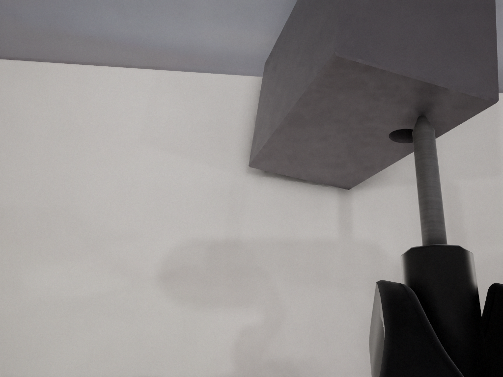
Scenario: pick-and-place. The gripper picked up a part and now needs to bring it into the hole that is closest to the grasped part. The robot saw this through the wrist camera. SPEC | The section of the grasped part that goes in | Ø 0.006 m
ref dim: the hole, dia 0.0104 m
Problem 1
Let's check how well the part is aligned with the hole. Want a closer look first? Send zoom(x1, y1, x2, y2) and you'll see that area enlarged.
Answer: zoom(313, 40, 503, 230)
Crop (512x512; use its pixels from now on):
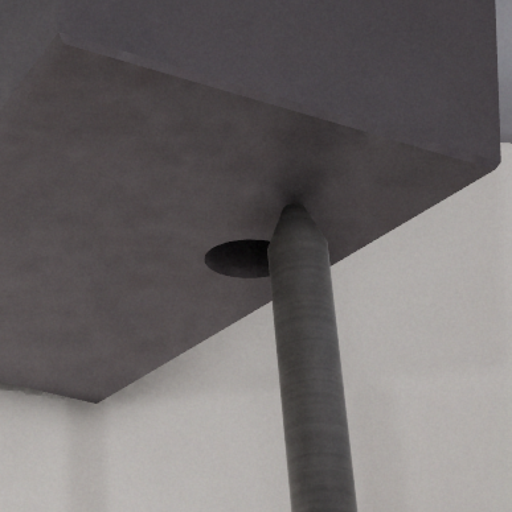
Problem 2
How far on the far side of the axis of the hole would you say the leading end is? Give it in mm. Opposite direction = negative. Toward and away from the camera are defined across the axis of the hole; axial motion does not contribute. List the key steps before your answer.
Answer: Leading end at (293, 206), hole at (249, 259)
Gap along the axis ≈ 0.4 mm
Pushed straight in, it lands at (293, 202)
Its miss has a component of 55.9 px closer to the camera
Scale that way ≈ 4.1 px/mm
Offset = 55.9 / 4.1 = 13.6 mm
=> -13.6
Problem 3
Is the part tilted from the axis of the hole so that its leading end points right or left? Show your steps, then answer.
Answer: Leading end at (293, 206)
30 mm back along its center line: (319, 469)
If it were straight, that would be at (286, 471)
The difference has a component of 33.5 px right
At about 10.82 px/mm, that's 33.5 / 10.82 = 3.1 mm
Its rear end leans asin(3.1 / 30) = 6° that way, so its leading end points left
=> Left
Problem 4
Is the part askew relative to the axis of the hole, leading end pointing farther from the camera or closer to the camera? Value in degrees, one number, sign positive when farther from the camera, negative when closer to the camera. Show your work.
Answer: Leading end at (293, 206)
30 mm back along its center line: (319, 469)
If it were straight, that would be at (286, 471)
The difference has a component of 2.1 px closer to the camera
At about 2.92 px/mm, that's 2.1 / 2.92 = 0.7 mm
Its rear end leans asin(0.7 / 30) = 1° that way, so its leading end points farther from the camera
=> 1
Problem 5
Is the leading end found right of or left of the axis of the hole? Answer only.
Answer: Right
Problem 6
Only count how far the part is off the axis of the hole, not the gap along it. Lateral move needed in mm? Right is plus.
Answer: -4.5 mm
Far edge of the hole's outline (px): (249, 278)
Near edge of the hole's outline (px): (249, 239)
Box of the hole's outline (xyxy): [204, 239, 295, 278]
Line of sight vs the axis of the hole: 64 degrees
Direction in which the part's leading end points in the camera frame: [0.05, -0.93, 0.37]
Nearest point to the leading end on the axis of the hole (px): (249, 262)
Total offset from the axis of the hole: 14.3 mm
